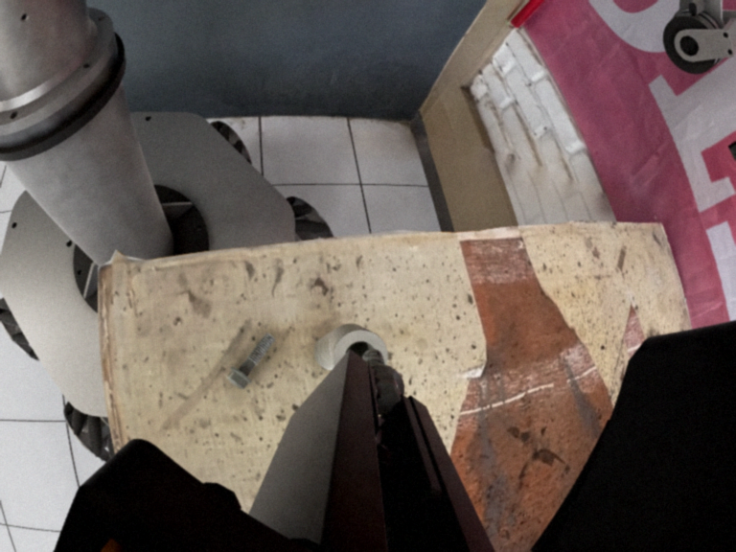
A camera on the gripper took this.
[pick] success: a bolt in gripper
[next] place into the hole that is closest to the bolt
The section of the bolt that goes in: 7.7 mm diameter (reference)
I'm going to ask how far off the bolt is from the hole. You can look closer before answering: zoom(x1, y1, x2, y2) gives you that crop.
zoom(310, 290, 410, 390)
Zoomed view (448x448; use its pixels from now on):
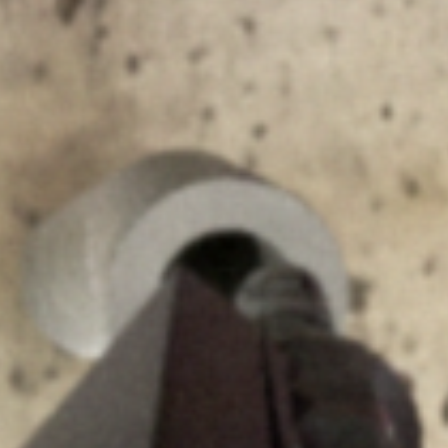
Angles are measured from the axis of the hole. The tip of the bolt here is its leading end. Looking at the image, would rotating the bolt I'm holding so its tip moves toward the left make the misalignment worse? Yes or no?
No
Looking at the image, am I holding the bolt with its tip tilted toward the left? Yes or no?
No
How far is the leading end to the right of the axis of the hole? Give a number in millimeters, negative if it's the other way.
2
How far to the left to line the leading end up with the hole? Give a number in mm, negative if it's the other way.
2
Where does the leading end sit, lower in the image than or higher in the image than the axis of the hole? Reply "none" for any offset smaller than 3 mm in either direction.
none
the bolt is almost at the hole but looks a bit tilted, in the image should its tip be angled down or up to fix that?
its tip should be angled down.
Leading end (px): (280, 307)
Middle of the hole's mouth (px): (228, 300)
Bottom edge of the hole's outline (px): (228, 371)
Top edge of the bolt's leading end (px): (281, 262)
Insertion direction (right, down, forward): [-0.15, 0.07, 0.99]
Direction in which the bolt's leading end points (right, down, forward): [-0.04, -0.07, 1.00]
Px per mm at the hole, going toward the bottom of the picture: 10.5
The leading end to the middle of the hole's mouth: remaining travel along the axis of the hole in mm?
Hard to tell from nearly end-on: about 15 to 31 mm. A side view would help.
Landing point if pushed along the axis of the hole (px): (251, 279)
